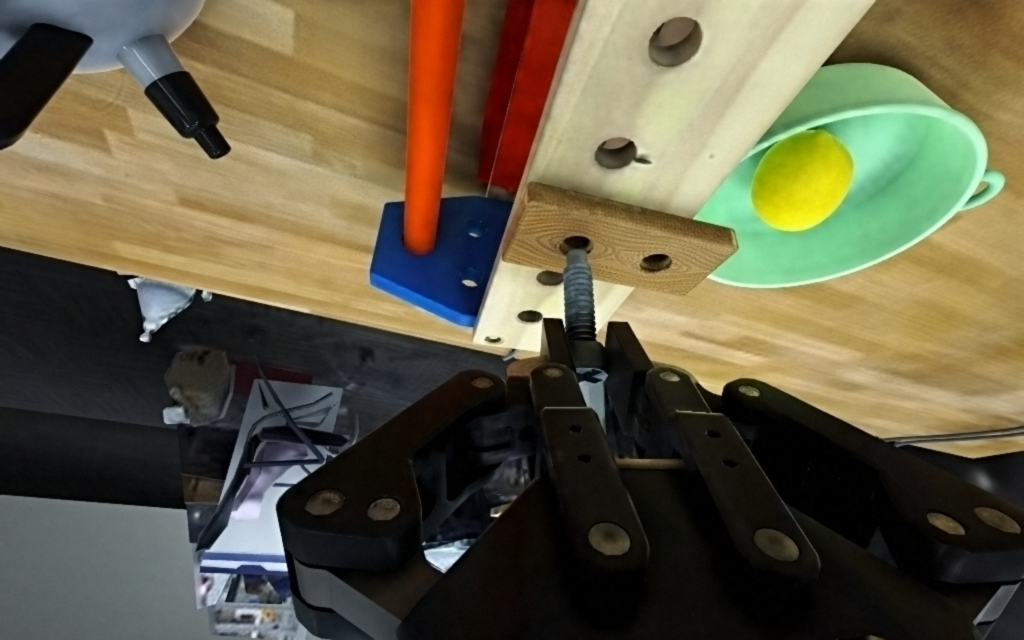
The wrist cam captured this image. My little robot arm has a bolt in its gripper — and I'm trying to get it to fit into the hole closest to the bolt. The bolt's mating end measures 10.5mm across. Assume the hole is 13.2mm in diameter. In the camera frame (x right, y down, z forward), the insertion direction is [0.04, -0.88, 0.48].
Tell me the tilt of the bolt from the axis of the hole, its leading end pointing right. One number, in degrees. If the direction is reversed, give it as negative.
-1
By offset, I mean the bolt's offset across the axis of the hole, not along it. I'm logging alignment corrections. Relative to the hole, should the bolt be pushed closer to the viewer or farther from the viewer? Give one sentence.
It should be pushed farther from the viewer.
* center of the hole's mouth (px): (576, 246)
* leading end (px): (576, 254)
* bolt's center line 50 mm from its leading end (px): (582, 371)
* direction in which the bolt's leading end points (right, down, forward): [0.02, -0.88, 0.48]
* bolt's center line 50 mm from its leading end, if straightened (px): (580, 371)
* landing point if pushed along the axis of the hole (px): (576, 243)
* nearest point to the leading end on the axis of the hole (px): (576, 257)
